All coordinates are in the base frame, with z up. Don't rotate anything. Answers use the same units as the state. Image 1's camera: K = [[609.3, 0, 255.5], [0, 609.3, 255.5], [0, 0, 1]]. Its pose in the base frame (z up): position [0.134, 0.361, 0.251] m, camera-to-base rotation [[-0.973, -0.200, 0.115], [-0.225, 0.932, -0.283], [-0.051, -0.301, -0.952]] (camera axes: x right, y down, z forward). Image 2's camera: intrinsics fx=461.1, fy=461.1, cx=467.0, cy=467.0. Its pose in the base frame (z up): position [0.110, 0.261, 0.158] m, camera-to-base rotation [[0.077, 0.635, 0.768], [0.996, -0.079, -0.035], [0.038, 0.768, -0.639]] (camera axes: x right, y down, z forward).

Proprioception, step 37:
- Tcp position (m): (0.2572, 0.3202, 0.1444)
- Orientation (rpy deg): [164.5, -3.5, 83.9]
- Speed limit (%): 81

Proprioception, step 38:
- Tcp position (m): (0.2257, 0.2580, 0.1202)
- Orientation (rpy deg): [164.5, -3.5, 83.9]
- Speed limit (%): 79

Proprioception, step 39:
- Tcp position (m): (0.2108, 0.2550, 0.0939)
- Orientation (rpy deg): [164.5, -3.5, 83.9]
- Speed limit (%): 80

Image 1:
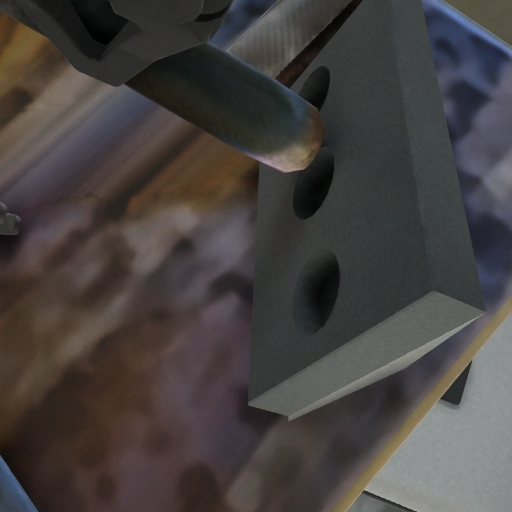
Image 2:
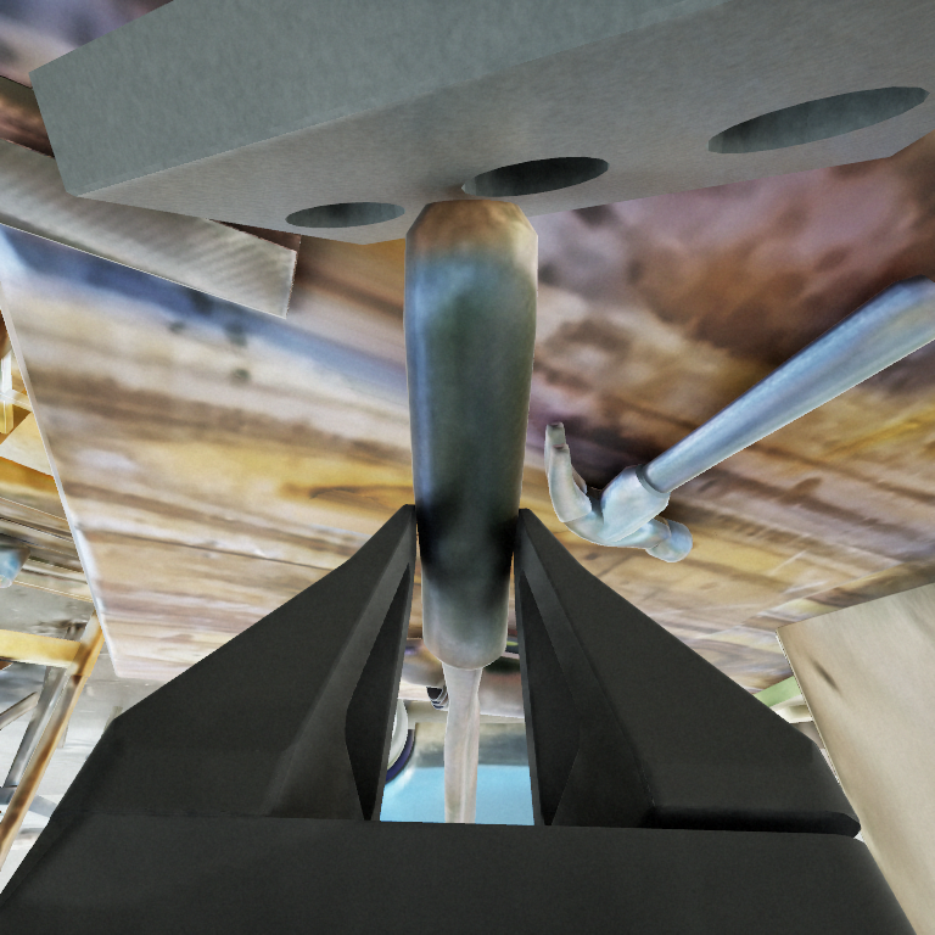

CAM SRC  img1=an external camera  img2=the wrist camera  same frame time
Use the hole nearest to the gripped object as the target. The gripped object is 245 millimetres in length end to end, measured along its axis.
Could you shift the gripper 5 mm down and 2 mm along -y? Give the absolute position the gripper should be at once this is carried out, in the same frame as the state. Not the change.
(0.2108, 0.2530, 0.0889)
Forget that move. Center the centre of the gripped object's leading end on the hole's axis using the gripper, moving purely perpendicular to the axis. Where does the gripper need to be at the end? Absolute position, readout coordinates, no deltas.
(0.2108, 0.2673, 0.0939)
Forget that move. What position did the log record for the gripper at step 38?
(0.2257, 0.2580, 0.1202)
